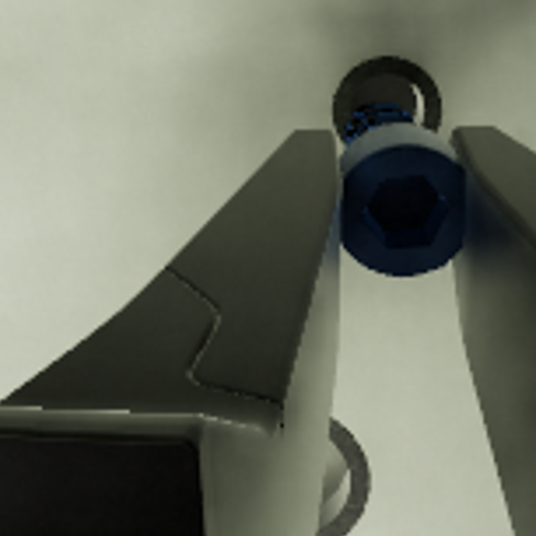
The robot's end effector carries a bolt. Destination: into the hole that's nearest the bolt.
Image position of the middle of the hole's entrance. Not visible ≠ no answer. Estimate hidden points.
[387, 111]
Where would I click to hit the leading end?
[379, 134]
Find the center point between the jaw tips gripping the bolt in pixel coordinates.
[379, 179]
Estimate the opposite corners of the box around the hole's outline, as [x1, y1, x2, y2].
[349, 74, 423, 147]
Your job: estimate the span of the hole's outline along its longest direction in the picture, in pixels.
75 px
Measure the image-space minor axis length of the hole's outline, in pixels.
73 px
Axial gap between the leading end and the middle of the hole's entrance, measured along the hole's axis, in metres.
Hard to tell from nearly end-on: about 0.000 to 0.010 m. A look from the side would settle it.
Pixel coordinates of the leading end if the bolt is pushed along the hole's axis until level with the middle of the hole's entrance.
[376, 129]
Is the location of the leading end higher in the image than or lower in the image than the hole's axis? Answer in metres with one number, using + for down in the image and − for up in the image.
+0.002
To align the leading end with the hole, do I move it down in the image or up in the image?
Up
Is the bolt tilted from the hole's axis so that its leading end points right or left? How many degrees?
Left, 1°
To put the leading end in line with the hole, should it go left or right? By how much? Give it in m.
Right, 0.001 m
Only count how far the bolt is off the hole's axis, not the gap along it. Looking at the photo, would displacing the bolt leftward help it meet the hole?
No
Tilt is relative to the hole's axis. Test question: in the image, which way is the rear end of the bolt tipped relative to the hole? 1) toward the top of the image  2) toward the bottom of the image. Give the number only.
2
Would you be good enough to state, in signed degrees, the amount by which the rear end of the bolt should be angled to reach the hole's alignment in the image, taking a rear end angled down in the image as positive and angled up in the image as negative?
-7°
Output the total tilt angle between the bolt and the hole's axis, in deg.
7°
